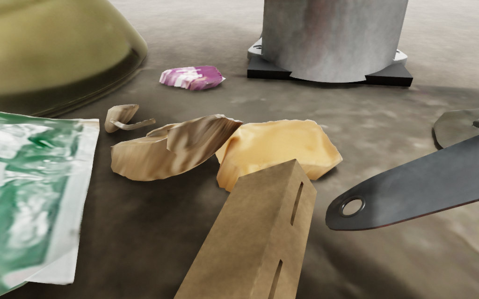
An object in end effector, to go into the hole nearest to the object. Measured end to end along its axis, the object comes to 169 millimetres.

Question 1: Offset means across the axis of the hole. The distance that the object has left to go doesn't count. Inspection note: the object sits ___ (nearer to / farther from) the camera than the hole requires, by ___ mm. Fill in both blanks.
Farther from, 10 mm

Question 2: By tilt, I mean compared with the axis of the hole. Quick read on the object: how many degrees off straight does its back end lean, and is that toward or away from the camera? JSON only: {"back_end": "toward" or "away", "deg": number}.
{"back_end": "toward", "deg": 5}

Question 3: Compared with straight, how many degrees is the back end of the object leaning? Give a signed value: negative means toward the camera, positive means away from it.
-5°

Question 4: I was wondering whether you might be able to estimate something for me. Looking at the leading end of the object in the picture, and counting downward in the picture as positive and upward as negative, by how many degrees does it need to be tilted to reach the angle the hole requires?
-7°

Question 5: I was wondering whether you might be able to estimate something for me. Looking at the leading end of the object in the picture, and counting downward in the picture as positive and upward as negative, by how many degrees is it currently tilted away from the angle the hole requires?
+7°

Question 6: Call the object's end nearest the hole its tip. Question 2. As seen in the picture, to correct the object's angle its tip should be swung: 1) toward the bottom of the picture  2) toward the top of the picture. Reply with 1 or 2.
2

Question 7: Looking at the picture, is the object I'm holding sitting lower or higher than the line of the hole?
lower
